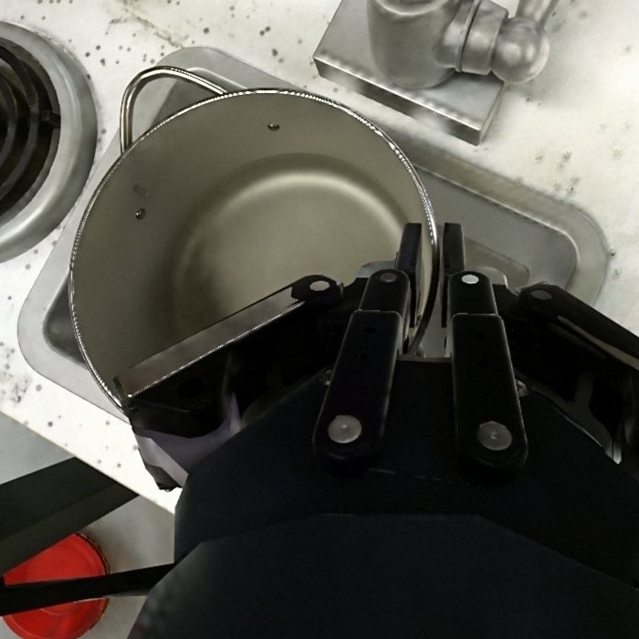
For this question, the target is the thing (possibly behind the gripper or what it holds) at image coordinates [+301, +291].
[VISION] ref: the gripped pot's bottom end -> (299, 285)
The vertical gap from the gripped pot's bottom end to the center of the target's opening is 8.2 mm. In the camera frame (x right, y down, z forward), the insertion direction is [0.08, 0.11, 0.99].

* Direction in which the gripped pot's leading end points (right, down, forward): [0.07, 0.19, 0.98]
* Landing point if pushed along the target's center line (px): (304, 286)
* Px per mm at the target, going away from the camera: 2.0
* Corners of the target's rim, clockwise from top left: (183, 60), (588, 243), (440, 563), (33, 337)

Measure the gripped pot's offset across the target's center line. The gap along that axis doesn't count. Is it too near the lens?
Yes

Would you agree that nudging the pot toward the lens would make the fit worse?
Yes

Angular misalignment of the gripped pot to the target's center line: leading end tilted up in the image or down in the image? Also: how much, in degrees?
Down, 4 deg

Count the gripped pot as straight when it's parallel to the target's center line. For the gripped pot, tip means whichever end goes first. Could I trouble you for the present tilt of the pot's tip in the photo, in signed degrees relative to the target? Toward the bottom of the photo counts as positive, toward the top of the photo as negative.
+4°
